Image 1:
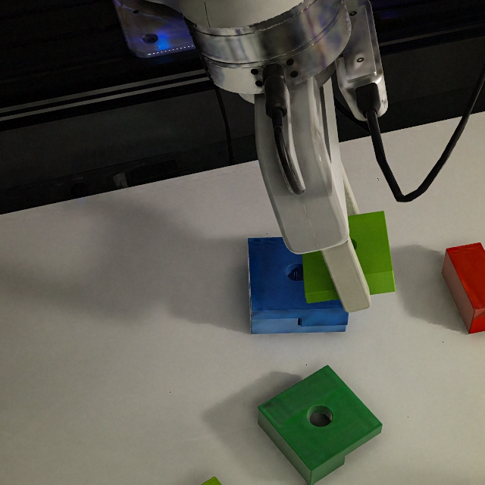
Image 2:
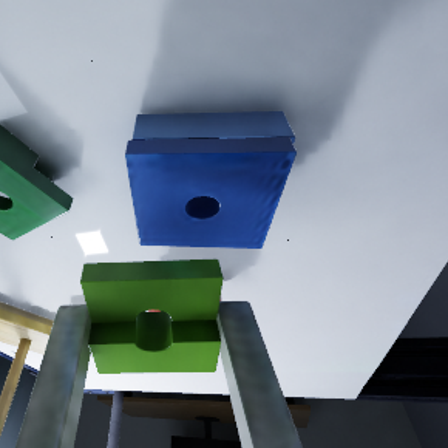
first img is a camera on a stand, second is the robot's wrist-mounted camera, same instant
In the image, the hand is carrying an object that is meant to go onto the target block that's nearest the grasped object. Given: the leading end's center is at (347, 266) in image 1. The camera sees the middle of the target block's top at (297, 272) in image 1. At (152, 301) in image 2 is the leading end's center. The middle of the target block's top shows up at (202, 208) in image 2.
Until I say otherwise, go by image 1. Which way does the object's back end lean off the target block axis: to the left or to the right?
left

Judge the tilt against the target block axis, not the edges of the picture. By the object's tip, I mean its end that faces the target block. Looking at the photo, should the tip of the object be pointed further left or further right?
It should be pointed further left.

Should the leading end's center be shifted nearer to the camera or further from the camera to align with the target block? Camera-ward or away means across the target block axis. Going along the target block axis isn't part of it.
further

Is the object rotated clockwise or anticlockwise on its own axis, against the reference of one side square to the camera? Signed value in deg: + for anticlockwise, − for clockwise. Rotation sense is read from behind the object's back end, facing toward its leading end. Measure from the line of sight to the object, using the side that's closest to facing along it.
-3

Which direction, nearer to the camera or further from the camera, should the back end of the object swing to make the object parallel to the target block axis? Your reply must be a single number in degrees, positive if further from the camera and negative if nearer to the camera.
-4

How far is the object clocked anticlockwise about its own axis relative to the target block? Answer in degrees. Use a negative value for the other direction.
-1
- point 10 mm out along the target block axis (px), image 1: (297, 263)
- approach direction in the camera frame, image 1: [0.00, 0.66, 0.76]
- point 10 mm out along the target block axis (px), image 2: (203, 224)
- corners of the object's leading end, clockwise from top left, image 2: (83, 262), (218, 258), (208, 333), (101, 335)
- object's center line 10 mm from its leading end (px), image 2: (153, 320)
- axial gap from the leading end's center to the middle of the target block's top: 34 mm
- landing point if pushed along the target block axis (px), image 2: (156, 243)
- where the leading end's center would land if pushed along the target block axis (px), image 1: (344, 297)

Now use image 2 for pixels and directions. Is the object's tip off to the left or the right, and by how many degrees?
The left, 6°

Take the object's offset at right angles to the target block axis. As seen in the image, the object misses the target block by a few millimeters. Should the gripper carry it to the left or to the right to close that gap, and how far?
To the right, 24 mm

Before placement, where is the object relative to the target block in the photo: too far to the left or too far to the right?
It's too far to the left.
